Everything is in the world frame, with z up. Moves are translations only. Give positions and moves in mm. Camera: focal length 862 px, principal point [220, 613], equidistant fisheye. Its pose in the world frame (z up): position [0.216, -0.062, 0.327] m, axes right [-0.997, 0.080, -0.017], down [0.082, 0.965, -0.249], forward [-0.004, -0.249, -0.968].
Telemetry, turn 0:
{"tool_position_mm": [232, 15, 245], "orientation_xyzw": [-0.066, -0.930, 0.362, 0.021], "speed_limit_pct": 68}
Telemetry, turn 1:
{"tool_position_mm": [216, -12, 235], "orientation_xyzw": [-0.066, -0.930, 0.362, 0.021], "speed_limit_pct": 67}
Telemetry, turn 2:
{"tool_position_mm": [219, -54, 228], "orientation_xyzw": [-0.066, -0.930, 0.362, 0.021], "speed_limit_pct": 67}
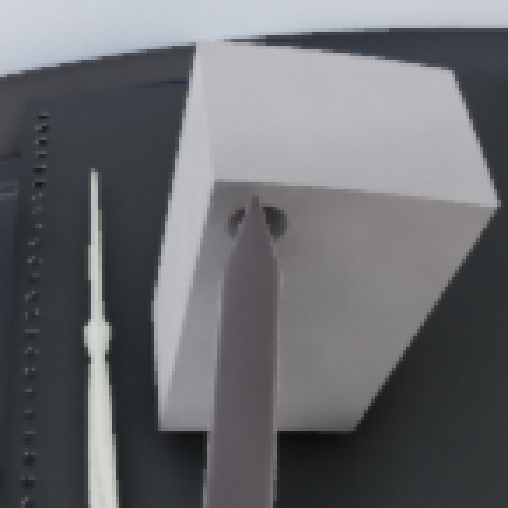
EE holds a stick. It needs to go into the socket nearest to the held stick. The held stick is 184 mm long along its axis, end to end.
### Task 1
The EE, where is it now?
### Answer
[219, -54, 228]
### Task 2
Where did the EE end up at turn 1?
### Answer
[216, -12, 235]
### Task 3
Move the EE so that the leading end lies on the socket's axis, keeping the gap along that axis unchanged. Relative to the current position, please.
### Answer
[-1, 0, -9]
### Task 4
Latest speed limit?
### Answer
67%
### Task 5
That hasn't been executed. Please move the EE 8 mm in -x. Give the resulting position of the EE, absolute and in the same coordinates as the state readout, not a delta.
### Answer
[211, -54, 228]
